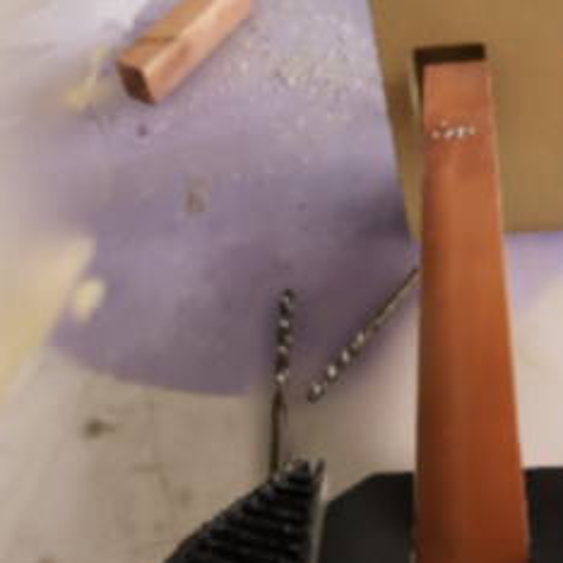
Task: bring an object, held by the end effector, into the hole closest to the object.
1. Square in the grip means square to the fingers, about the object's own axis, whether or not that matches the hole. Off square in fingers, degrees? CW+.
-2°

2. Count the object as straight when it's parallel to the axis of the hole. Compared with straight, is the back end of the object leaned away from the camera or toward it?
Toward the camera

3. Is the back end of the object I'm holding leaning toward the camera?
Yes.

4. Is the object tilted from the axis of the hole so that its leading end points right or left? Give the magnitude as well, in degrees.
0°

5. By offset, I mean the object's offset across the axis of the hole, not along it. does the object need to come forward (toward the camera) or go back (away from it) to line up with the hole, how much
forward, 1.9 mm

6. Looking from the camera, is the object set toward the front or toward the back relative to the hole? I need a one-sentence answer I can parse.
It is set toward the back.

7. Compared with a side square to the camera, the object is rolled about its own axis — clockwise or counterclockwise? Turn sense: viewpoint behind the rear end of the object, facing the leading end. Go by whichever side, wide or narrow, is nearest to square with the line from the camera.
counterclockwise

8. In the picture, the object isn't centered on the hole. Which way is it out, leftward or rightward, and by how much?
Rightward, 3.1 mm

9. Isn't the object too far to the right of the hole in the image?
Yes

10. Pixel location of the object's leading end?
(461, 119)

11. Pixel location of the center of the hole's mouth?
(450, 102)

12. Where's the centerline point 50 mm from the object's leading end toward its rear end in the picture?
(465, 235)

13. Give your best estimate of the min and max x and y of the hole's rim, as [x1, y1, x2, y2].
[404, 42, 490, 155]

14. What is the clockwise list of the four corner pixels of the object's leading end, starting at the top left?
(423, 65), (488, 60), (495, 168), (436, 173)

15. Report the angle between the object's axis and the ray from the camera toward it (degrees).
36°

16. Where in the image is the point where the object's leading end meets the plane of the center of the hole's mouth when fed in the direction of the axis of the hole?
(460, 106)
